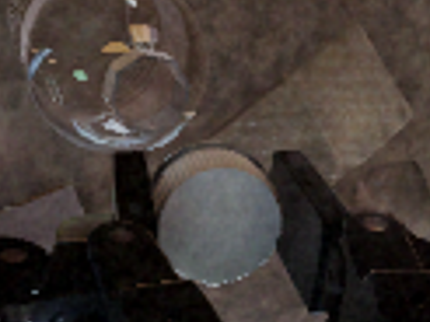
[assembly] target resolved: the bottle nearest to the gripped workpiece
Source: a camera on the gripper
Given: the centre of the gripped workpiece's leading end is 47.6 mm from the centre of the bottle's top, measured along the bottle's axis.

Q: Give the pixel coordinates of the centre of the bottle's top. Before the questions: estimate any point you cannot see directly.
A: [150, 95]

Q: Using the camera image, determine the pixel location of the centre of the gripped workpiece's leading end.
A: [208, 203]

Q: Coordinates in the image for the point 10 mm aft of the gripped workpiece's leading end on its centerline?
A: [216, 218]

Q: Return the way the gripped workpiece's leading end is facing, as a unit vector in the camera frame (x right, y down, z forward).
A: [-0.02, -0.19, 0.98]

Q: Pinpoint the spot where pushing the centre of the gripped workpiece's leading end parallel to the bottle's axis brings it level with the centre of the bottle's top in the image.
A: [158, 144]

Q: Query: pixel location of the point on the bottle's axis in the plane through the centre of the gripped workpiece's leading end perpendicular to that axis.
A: [200, 143]

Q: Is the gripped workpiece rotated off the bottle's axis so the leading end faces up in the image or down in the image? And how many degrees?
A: 3° down

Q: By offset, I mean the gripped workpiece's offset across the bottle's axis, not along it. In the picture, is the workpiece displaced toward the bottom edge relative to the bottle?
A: Yes

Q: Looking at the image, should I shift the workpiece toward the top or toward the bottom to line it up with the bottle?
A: Shift it toward the top of the image.

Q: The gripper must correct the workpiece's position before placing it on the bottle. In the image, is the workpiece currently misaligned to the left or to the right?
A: To the right

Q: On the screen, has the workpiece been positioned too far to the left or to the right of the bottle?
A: It has been positioned too far to the right.
